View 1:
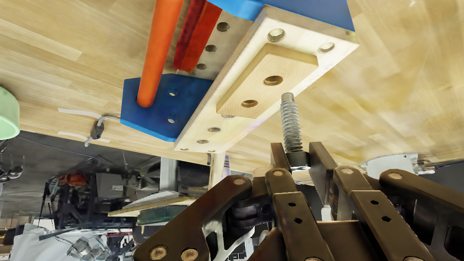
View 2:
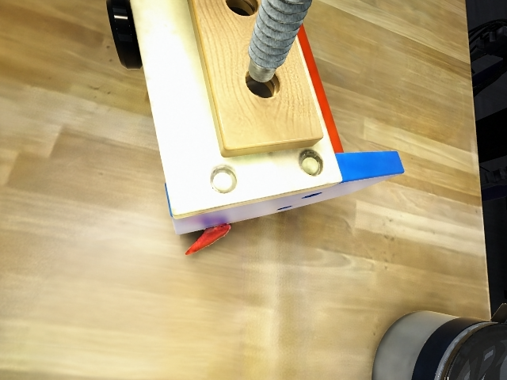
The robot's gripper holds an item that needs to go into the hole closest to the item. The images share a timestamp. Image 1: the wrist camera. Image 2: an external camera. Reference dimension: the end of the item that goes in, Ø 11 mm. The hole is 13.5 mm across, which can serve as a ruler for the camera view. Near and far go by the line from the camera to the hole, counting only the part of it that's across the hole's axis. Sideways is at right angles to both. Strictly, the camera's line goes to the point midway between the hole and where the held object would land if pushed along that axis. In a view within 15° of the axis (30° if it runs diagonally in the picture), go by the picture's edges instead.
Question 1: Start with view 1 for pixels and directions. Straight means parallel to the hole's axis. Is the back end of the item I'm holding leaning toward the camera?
No.
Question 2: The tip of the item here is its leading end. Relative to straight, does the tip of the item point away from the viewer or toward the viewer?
toward
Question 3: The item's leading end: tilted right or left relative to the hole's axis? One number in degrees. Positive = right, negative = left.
+1
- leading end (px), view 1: [287, 94]
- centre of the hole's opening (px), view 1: [273, 81]
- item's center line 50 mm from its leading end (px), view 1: [296, 167]
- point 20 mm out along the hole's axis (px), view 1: [276, 106]
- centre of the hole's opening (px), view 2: [262, 81]
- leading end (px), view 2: [260, 72]
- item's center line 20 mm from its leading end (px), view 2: [280, 15]
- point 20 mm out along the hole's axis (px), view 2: [282, 40]
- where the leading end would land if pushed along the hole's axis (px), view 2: [250, 94]
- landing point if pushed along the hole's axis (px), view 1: [284, 78]
